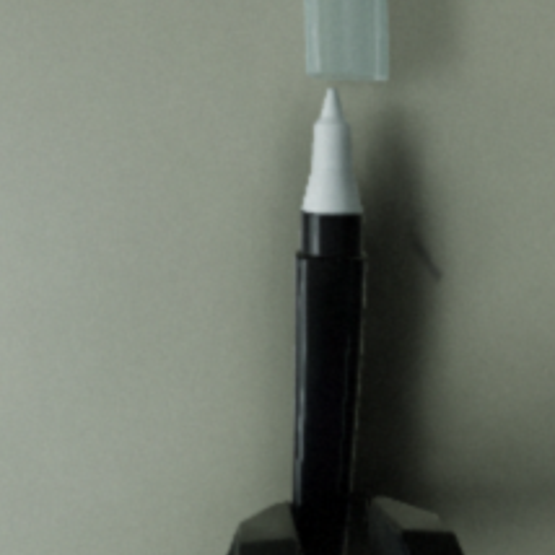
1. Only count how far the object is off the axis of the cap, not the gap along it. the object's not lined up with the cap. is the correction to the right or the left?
to the right

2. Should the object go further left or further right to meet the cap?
right
